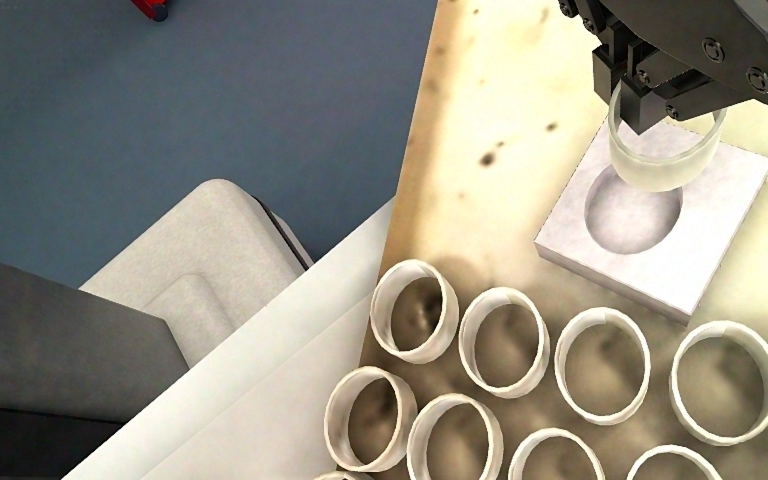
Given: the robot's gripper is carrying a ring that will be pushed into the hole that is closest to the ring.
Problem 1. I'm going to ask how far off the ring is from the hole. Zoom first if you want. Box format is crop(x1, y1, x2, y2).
crop(458, 0, 768, 310)
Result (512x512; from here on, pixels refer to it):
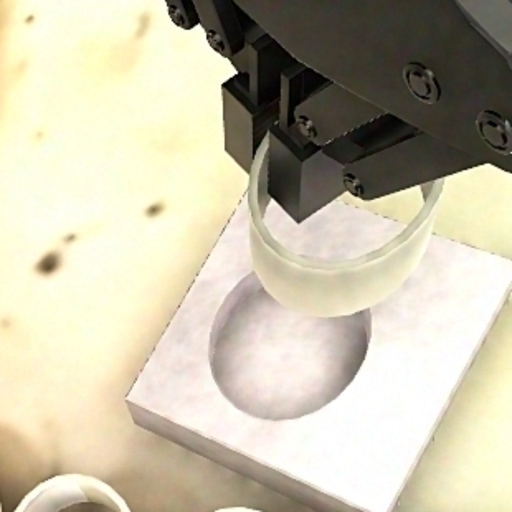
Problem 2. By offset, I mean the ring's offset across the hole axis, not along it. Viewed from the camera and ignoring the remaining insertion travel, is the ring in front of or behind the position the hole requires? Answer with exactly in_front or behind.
behind
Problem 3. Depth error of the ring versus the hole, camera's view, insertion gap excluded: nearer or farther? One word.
farther
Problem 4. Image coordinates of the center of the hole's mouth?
[288, 336]
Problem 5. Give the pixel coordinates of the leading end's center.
[339, 226]
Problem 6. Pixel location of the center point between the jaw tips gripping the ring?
[304, 165]
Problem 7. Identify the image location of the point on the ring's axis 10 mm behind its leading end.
[342, 196]
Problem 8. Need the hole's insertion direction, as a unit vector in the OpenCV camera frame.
[0.34, 0.33, 0.88]
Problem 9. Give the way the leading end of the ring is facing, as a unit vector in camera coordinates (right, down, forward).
[0.34, 0.34, 0.88]
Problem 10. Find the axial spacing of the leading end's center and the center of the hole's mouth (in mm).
32
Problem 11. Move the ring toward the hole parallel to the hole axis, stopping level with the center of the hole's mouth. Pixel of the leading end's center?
[332, 303]
